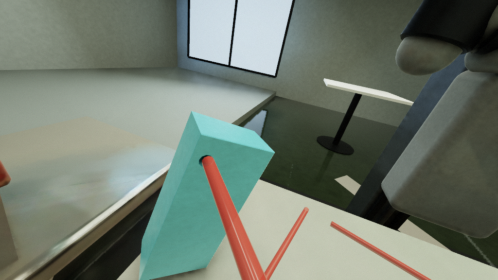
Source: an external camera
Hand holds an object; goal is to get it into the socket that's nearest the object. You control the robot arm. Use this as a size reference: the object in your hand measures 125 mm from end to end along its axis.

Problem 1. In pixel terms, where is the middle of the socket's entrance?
(206, 161)

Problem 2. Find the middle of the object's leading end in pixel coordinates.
(207, 161)

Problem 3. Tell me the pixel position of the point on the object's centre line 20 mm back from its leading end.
(220, 193)

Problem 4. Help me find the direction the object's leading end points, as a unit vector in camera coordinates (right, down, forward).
[-0.42, -0.51, 0.75]

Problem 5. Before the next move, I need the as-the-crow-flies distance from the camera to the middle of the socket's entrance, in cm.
8.4 cm

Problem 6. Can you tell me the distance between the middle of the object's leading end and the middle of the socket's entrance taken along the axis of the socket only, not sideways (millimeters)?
3.3

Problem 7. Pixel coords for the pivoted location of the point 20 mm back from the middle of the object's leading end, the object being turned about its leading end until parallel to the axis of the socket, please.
(220, 193)

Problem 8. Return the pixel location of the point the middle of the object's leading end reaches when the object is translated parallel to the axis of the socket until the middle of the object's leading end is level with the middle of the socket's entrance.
(206, 156)

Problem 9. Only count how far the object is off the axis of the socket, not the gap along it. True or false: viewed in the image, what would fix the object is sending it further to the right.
False

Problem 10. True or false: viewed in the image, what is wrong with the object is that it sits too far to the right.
True

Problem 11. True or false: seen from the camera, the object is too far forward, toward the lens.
True

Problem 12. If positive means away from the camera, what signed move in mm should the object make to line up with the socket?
+2.3 mm

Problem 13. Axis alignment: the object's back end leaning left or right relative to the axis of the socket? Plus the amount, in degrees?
0.2° right
